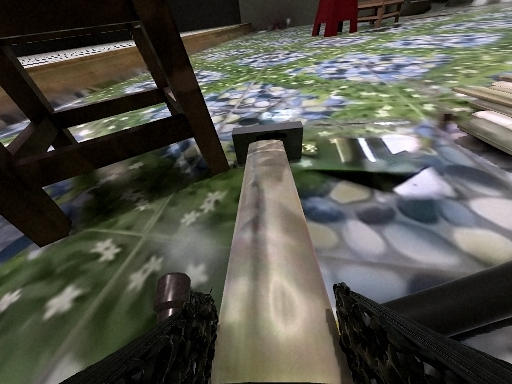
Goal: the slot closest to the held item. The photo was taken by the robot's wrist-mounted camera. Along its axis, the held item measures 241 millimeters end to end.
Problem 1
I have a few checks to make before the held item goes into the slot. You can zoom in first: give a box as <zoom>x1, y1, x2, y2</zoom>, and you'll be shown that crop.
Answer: <zoom>180, 110, 330, 260</zoom>
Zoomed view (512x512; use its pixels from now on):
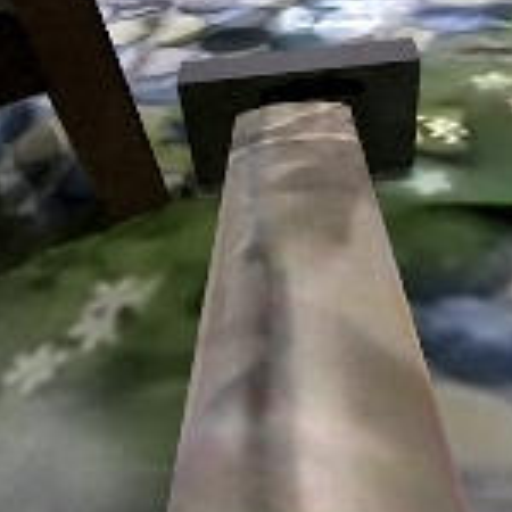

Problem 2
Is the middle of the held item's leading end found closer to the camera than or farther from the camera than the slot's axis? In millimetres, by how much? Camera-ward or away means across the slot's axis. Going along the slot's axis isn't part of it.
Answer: closer, 6.2 mm

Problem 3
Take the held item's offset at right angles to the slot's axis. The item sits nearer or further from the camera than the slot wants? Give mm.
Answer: Nearer, 6.2 mm.

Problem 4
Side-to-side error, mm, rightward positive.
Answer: -9.0 mm

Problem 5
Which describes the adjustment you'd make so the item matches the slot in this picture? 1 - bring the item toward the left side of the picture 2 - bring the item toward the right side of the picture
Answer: 2

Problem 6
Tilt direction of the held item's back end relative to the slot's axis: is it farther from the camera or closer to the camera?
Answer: closer

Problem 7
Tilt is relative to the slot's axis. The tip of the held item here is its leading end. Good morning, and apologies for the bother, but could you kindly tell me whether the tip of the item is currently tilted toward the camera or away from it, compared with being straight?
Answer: Away
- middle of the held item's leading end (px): (292, 113)
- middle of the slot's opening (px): (311, 89)
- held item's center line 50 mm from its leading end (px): (294, 158)
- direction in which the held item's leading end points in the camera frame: [0.03, -0.53, 0.85]

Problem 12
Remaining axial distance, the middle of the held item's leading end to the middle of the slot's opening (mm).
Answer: Unclear from this far: roughly 21 to 52 mm. A closer look would help.
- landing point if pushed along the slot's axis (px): (289, 78)
